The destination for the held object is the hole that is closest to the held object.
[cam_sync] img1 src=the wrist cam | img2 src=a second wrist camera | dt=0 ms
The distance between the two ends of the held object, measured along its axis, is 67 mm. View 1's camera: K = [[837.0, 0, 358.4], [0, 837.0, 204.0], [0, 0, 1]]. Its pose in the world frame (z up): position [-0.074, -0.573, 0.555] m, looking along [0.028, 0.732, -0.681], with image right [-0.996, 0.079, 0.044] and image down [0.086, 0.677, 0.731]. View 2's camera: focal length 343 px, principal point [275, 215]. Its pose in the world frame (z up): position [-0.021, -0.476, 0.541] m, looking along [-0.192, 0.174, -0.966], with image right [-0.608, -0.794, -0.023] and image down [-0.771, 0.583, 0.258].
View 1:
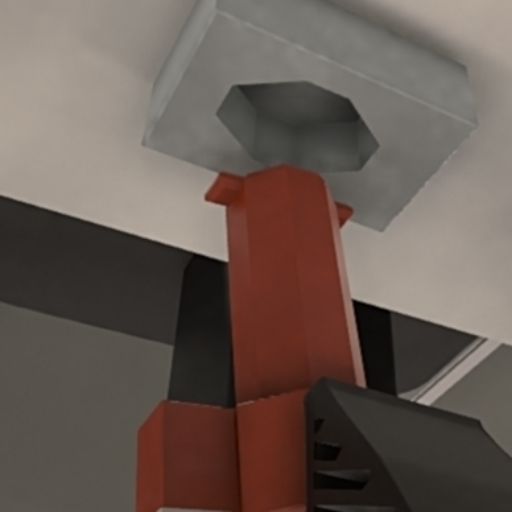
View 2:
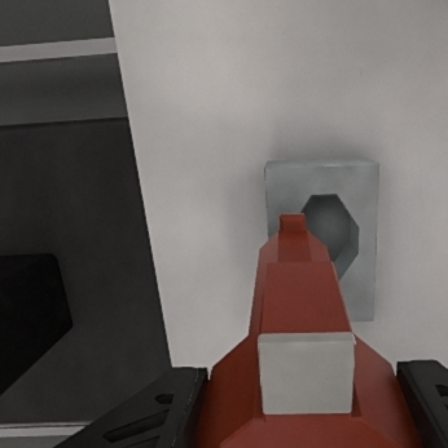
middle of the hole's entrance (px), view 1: [299, 130]
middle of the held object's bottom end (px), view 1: [280, 195]
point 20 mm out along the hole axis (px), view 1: [299, 205]
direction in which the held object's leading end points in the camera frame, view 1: [-0.14, -0.76, 0.63]
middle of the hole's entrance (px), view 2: [324, 241]
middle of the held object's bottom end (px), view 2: [293, 255]
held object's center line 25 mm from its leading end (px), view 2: [296, 304]
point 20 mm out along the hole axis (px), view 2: [332, 265]
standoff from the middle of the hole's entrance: 8.3 mm
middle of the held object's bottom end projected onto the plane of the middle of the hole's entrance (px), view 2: [292, 246]
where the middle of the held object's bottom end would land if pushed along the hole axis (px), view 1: [280, 166]

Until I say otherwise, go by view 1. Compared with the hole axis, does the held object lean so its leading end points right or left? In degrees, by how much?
left, 6.0 deg

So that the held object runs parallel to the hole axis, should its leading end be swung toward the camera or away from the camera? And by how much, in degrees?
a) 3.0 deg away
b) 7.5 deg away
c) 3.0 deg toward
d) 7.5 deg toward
a

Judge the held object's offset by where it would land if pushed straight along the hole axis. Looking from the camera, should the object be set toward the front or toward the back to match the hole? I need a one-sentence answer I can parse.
It should be set toward the front.
